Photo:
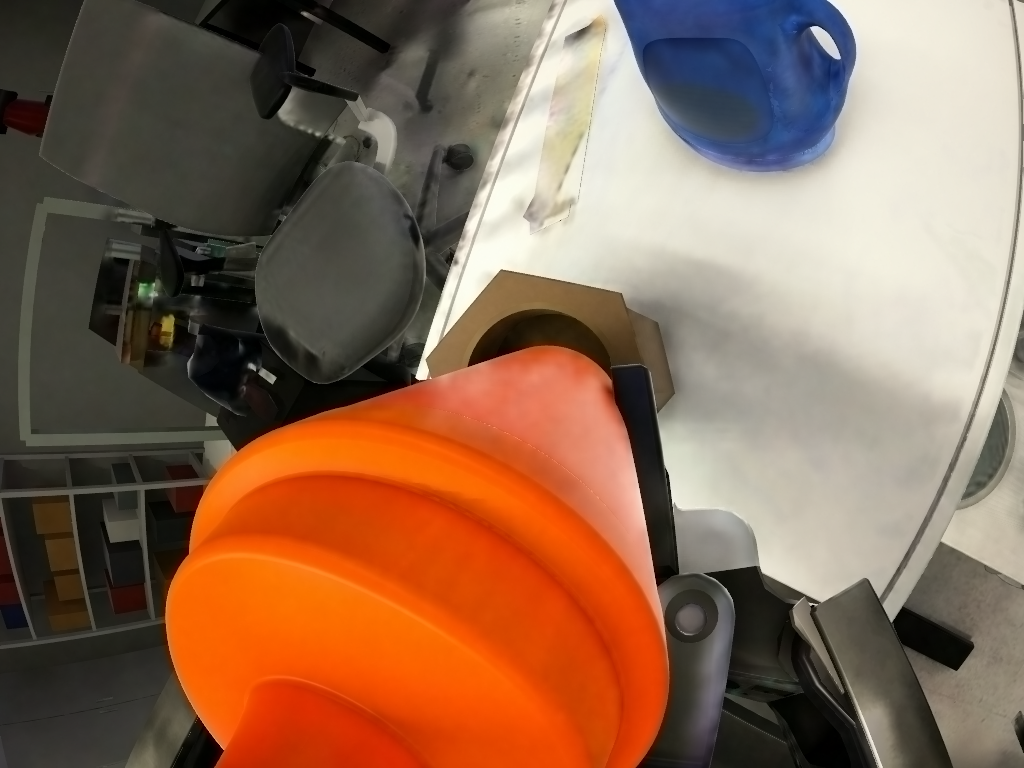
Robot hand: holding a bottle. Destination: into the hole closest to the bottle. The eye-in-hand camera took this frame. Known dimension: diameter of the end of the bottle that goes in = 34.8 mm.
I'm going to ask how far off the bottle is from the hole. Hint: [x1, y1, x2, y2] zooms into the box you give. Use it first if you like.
[270, 120, 860, 710]
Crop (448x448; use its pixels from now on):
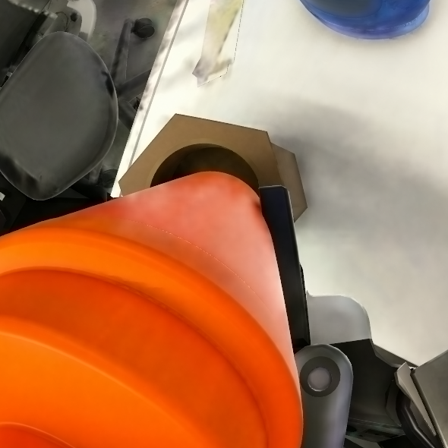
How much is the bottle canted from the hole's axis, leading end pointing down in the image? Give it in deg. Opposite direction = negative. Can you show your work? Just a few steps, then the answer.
Leading end at (211, 228)
50 mm back along its center line: (177, 285)
If it were straight, that would be at (178, 281)
The difference has a component of 4.7 px down in the image
At about 5.45 px/mm, that's 4.7 / 5.45 = 0.9 mm
Its rear end leans asin(0.9 / 50) = 1° that way, so its leading end points up in the image
Answer: -1
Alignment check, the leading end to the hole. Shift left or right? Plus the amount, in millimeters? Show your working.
Leading end at (211, 228), hole at (204, 201)
Gap along the axis ≈ 6.5 mm
Pushed straight in, it lands at (213, 224)
Its miss has a component of 9.6 px right
Scale that way ≈ 3.08 px/mm
Offset = 9.6 / 3.08 = 3.1 mm
Answer: Left, 3.1 mm
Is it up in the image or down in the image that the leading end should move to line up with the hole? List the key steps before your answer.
Leading end at (211, 228), hole at (204, 201)
Gap along the axis ≈ 6.5 mm
Pushed straight in, it lands at (213, 224)
Its miss has a component of 22.8 px down in the image
Scale that way ≈ 3.07 px/mm
Offset = 22.8 / 3.07 = 7.4 mm
Answer: Up
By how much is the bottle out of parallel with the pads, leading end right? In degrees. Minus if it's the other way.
0
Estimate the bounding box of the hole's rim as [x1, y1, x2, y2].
[148, 143, 262, 257]
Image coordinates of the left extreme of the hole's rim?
(148, 200)
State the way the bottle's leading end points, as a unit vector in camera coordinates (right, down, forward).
[0.19, -0.12, 0.97]
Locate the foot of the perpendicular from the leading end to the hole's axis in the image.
(201, 203)
